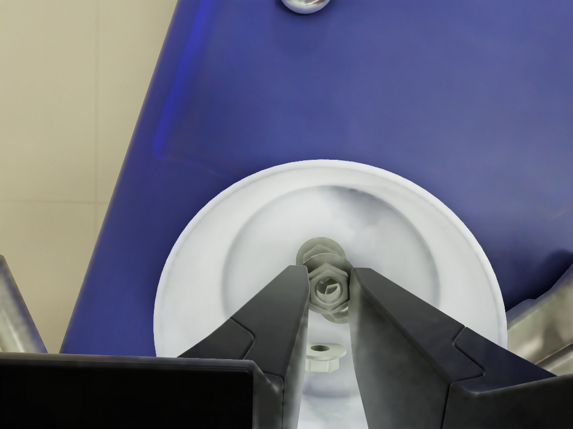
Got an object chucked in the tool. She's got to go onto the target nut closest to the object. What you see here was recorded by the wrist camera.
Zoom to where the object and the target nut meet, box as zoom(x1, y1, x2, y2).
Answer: zoom(260, 230, 380, 350)
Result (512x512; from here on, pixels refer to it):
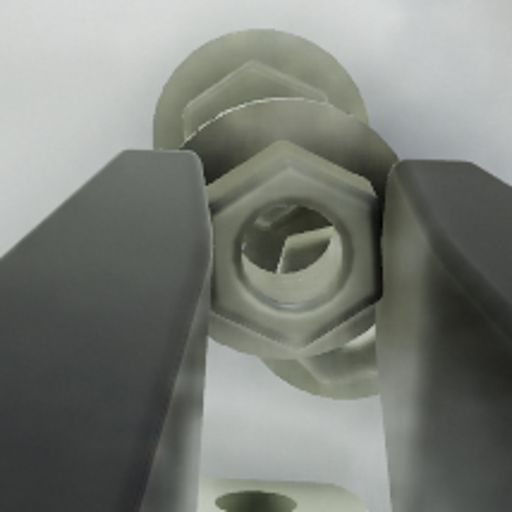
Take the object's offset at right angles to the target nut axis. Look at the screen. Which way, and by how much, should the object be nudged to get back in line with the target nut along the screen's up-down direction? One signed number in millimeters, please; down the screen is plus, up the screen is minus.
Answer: -1.1 mm
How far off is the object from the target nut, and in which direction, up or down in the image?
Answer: 1.1 mm down
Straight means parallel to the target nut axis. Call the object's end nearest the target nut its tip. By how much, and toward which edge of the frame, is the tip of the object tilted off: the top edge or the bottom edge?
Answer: 6° toward the top edge
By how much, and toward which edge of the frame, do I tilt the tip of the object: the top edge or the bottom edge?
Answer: 6° toward the bottom edge
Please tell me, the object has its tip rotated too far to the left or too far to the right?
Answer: Too far to the left.
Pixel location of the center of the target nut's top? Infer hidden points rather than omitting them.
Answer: (258, 146)
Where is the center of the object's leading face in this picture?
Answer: (283, 225)
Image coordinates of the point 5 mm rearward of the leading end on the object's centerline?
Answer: (291, 254)
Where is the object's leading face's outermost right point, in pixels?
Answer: (417, 224)
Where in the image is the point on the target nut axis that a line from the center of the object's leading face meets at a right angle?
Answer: (246, 203)
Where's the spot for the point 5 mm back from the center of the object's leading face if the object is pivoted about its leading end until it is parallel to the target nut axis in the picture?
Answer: (281, 243)
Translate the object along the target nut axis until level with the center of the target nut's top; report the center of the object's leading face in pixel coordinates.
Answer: (290, 165)
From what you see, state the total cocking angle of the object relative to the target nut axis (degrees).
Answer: 8°
